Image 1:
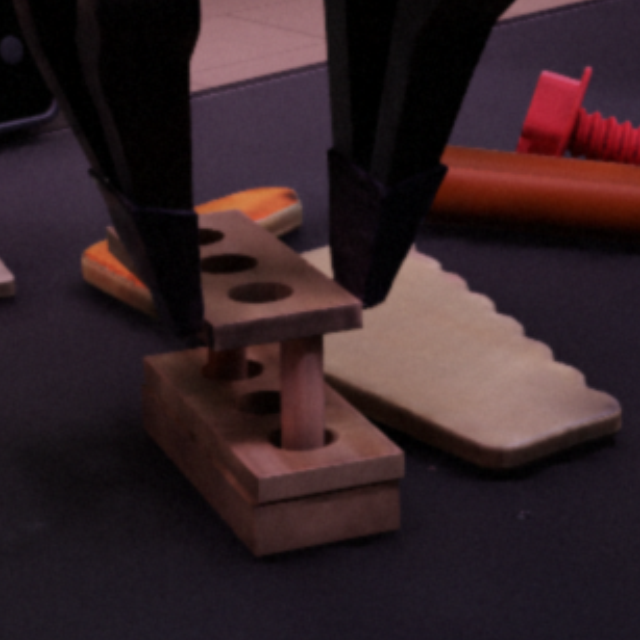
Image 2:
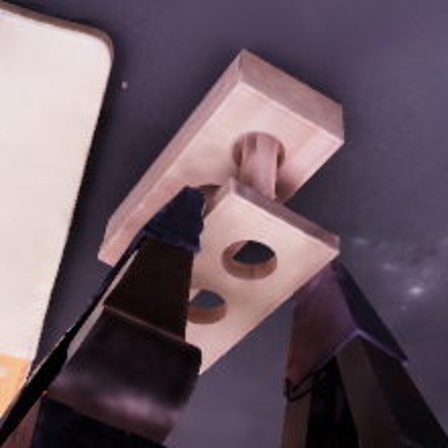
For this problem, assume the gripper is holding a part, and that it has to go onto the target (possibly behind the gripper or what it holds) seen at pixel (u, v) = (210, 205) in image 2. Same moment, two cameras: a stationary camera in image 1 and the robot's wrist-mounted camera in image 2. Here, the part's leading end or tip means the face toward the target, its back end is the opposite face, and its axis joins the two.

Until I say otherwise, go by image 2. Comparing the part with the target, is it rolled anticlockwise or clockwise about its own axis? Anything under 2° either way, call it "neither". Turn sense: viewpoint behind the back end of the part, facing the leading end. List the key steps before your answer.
Across its leading end, its midline runs from (149, 266) to (249, 317)
Matched to the target, that would run from (148, 266) to (249, 317)
So it's rolled about 1° clockwise
Final answer: neither
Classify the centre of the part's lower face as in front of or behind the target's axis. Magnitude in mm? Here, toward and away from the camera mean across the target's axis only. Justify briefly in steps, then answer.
Image 2: leading end at (200, 292), target at (210, 205)
Image 1: leading end at (227, 287), target at (265, 401)
Let g be the gap along the axis, d the offset away from image 2's camera, and s the offset to the right in image 2
s ≈ 0.0 mm
In image 2 it looks 21.1 mm out along the axis: 0.66 g + 0.76 d = 21.1
In image 1 it looks 22.4 mm out along the axis: 0.93 g + 0.25 d - 0.27 s = 22.4
Solving: g = 21.7 mm, d = 8.9 mm
Final answer: 8.9 mm behind
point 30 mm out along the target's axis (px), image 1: (260, 255)
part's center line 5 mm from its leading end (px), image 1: (226, 263)
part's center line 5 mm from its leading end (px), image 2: (198, 307)
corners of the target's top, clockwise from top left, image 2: (240, 78), (346, 142), (187, 305), (95, 259)
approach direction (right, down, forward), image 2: [0.12, -0.68, 0.72]
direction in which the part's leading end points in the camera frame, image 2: [0.13, -0.69, 0.71]
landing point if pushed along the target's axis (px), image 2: (207, 231)
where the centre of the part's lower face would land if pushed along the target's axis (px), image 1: (231, 391)
